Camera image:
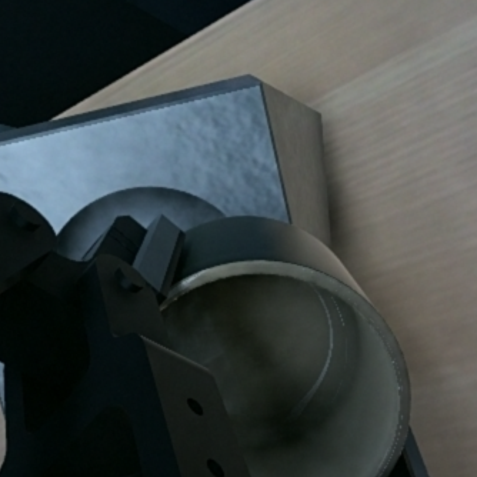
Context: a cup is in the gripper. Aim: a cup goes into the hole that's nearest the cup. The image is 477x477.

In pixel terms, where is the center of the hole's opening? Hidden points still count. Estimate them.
(150, 295)
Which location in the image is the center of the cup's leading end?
(243, 329)
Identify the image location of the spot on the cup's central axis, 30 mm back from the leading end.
(253, 387)
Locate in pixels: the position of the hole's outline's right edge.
(262, 294)
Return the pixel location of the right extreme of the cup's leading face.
(361, 328)
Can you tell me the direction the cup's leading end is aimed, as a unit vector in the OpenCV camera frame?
[0.01, -0.17, 0.98]
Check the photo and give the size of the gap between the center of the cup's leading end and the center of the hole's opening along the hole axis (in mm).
20.3 mm
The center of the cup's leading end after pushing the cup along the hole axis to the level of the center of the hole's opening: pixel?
(238, 299)
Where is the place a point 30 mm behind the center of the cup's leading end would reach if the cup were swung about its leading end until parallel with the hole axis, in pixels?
(254, 387)
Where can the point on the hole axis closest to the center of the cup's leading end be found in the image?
(146, 324)
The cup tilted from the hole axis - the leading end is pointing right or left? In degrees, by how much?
right, 0.2 deg
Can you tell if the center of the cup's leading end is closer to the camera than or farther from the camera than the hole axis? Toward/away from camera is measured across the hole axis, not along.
farther
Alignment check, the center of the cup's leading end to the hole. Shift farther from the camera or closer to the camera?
closer
